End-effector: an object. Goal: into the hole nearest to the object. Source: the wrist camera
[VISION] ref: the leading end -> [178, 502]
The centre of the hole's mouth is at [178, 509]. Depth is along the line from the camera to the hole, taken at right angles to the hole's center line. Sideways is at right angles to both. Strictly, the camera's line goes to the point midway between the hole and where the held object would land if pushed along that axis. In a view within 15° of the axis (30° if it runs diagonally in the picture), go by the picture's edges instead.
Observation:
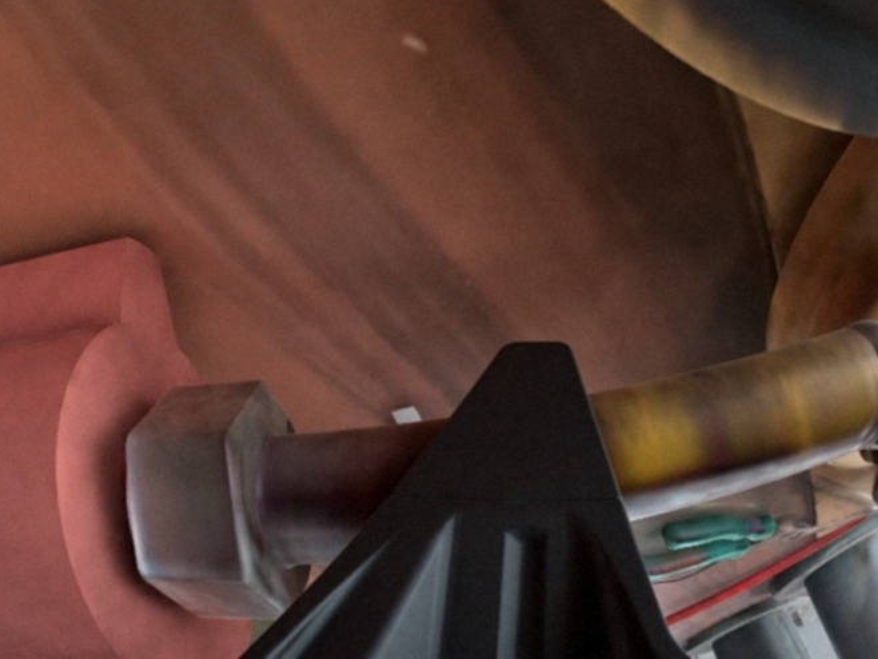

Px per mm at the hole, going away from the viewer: 2.3
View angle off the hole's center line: 62.5 deg
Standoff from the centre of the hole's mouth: 6.4 mm
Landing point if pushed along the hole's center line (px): [148, 504]
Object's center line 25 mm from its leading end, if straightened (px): [308, 484]

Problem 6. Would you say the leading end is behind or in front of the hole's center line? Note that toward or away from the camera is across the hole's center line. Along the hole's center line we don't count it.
In front

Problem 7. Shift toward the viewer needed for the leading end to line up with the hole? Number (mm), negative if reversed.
-11.4

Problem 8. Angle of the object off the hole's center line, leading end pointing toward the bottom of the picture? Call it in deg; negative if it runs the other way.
-5.5

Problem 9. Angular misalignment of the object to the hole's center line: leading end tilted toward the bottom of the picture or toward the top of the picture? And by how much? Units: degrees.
5.5 deg up
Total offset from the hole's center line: 11.5 mm
